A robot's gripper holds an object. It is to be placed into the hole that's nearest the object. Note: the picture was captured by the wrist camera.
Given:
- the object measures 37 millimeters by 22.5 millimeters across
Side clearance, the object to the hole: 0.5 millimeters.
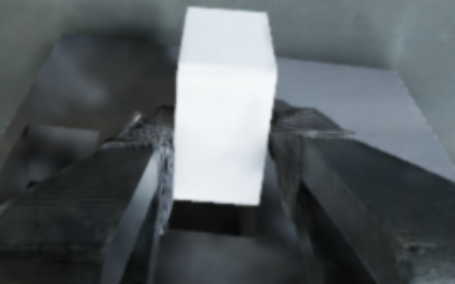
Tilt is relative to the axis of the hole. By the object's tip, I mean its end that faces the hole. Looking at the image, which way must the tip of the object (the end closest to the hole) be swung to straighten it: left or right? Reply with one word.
left
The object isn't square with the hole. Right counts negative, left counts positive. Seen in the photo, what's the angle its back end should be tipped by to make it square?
-3.0°
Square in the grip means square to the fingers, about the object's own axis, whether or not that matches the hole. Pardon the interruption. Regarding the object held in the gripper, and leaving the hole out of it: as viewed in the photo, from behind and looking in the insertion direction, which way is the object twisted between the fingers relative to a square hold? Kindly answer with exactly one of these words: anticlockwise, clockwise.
clockwise
